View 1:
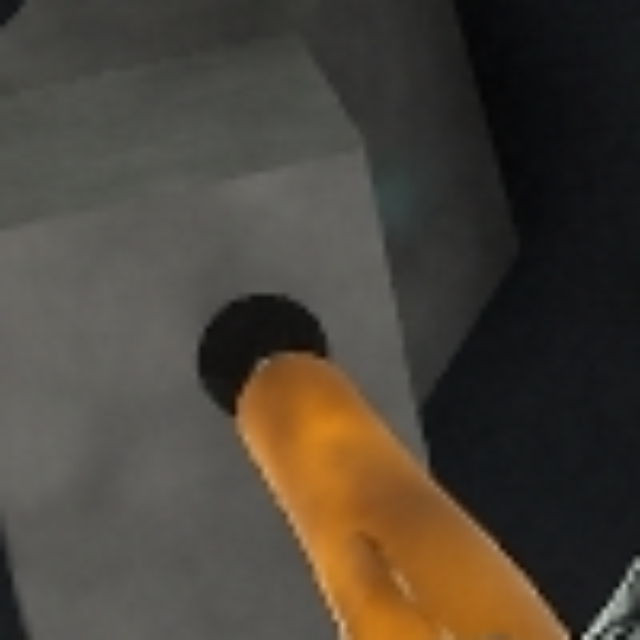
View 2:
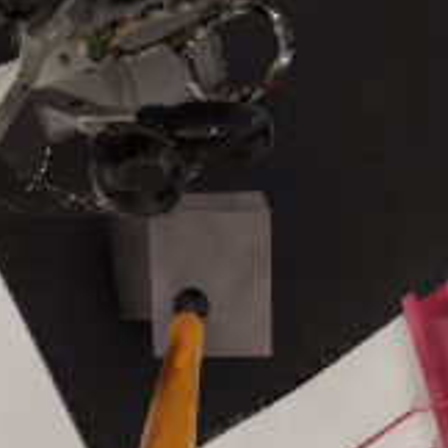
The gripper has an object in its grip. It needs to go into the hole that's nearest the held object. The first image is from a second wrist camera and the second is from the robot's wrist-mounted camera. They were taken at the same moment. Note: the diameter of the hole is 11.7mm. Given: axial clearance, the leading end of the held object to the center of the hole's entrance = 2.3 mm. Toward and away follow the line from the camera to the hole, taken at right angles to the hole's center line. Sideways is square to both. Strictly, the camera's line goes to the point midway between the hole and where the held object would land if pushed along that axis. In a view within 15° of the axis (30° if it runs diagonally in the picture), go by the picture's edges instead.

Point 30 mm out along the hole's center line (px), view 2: (188, 331)
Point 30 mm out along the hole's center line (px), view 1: (308, 469)
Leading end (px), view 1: (268, 370)
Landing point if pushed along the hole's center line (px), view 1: (265, 362)
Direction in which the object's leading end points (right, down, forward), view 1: [-0.14, -0.07, 0.99]
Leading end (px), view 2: (190, 306)
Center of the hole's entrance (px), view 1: (262, 358)
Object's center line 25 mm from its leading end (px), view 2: (186, 337)
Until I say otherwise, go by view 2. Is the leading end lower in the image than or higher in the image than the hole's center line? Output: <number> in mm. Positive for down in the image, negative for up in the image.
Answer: -0.5
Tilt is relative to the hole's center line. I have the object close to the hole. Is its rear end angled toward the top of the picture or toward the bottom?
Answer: Bottom
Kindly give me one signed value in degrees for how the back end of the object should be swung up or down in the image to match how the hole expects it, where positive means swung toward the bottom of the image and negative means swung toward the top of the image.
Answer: -6.7°
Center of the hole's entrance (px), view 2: (191, 306)
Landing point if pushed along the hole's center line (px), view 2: (190, 304)
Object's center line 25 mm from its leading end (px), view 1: (307, 428)
